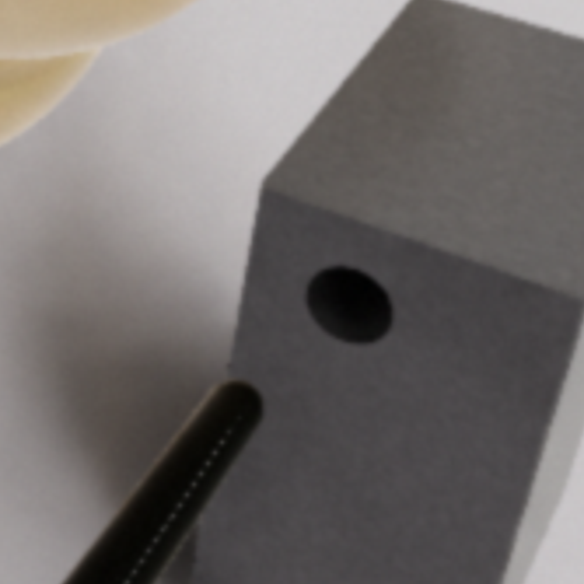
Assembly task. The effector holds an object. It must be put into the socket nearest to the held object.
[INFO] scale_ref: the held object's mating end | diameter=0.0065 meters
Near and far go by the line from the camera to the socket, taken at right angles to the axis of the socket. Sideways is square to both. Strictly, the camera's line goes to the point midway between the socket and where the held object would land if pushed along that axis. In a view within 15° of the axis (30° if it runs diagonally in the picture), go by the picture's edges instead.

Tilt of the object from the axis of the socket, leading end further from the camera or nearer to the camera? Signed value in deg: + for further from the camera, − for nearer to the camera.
0.5
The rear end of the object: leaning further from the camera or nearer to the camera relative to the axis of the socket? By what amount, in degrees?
0.5° nearer
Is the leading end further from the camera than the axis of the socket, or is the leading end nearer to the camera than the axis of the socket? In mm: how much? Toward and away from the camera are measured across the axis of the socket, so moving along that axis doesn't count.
3.8 mm nearer
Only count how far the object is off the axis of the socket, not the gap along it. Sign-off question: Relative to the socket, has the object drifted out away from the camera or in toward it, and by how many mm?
In toward the camera, 3.8 mm
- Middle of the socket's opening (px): (349, 305)
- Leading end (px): (246, 392)
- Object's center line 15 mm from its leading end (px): (182, 482)
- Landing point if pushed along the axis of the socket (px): (336, 264)
